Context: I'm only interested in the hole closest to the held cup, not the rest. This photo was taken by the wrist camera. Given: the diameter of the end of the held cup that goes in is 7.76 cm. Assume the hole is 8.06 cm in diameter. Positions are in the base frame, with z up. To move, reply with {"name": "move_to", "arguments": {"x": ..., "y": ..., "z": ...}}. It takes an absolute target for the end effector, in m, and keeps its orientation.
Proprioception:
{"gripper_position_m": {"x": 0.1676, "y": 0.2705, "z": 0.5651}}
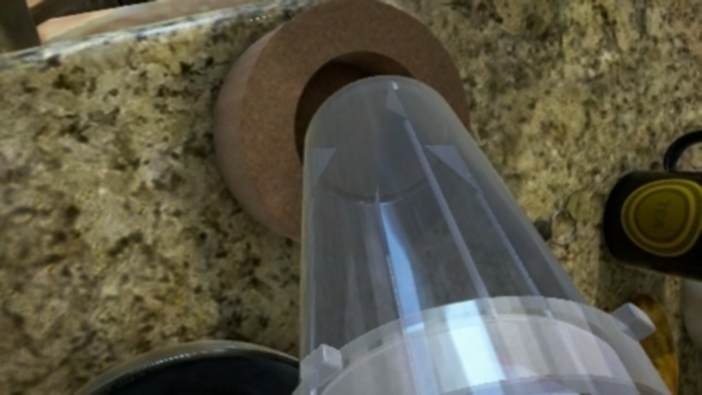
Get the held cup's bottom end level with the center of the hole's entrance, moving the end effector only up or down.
{"name": "move_to", "arguments": {"x": 0.1676, "y": 0.2705, "z": 0.5400}}
